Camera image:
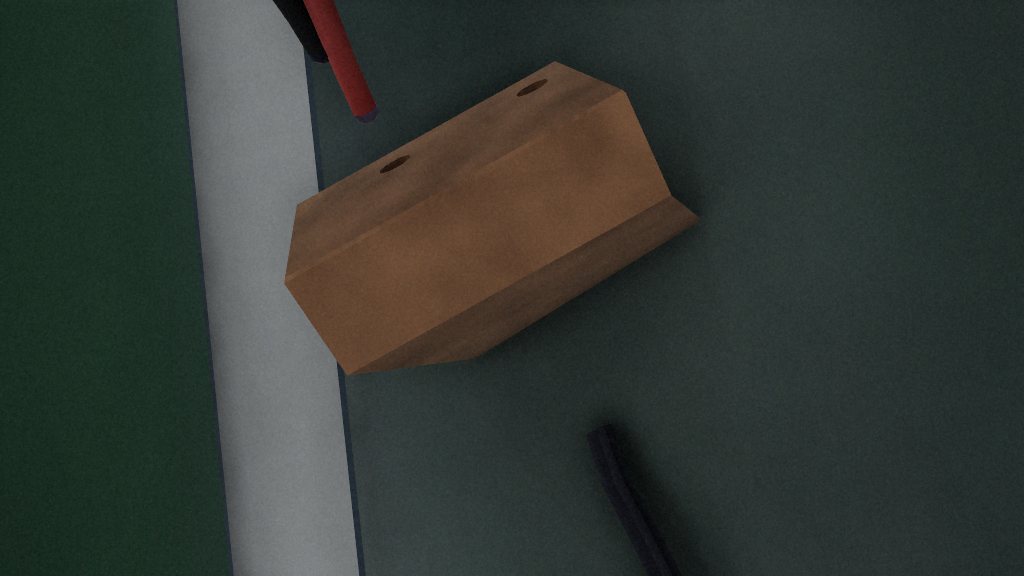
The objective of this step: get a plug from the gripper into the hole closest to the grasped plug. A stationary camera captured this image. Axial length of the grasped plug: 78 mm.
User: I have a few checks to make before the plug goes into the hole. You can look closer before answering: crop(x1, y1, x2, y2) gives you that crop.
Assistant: crop(260, 0, 480, 220)
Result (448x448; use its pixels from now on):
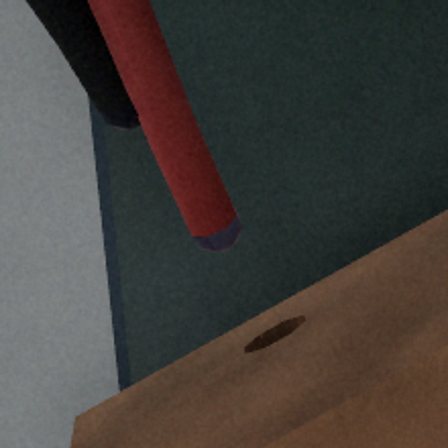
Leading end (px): [225, 246]
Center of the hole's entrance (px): [274, 334]
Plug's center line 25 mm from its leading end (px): [111, 23]
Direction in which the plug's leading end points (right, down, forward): [0.31, 0.68, 0.66]
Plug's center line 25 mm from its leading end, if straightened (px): [91, 14]
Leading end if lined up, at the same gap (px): [223, 247]
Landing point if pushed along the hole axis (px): [276, 333]

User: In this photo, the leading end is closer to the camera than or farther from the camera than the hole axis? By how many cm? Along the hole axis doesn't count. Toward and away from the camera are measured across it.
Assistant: Closer, 0.03 cm

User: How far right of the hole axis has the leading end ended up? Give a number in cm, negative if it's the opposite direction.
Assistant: +0.02

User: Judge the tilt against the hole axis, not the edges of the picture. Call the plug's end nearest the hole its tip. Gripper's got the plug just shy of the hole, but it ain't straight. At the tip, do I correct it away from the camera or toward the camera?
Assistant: Toward

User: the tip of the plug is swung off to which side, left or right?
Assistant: left
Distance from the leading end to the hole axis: 0.04 cm
